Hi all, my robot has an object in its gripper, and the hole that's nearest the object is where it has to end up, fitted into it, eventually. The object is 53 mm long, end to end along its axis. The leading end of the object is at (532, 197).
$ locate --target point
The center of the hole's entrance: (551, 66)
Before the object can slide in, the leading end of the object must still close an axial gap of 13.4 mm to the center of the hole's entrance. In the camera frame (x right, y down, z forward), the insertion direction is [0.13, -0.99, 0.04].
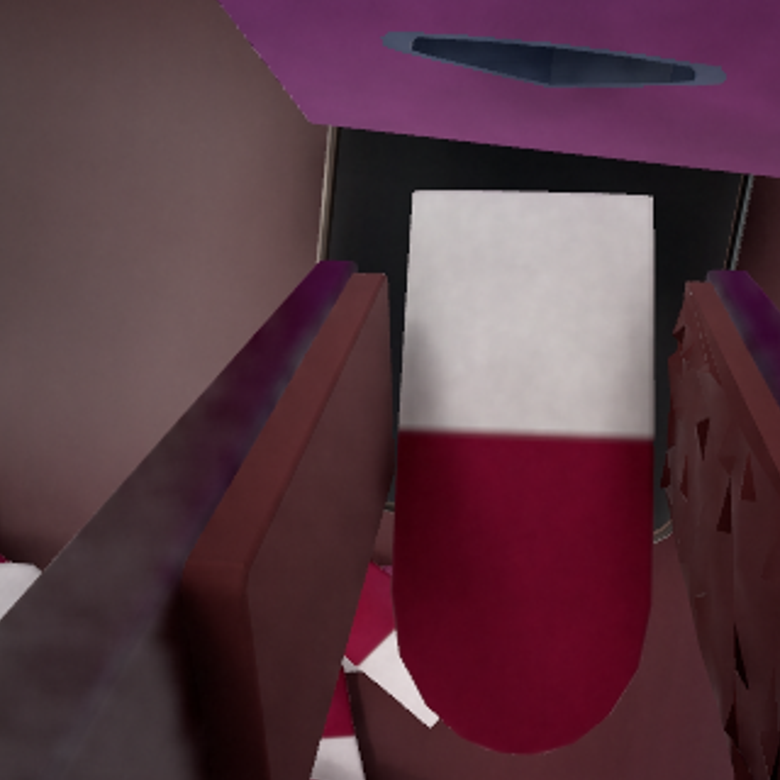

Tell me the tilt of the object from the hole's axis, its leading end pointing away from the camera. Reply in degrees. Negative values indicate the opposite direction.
5

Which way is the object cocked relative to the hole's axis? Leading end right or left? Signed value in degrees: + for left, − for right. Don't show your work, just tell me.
6

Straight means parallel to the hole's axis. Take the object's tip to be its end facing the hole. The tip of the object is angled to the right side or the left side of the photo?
It is angled to the left side.

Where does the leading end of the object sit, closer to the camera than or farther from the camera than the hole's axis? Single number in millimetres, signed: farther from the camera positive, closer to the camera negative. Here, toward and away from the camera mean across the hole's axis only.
0.3

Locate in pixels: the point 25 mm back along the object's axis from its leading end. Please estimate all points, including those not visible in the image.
(524, 445)

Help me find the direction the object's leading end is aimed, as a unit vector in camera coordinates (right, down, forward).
[0.04, -0.99, 0.13]

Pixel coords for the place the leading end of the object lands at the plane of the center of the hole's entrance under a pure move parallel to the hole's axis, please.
(548, 67)

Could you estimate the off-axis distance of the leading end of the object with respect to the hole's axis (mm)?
0.4
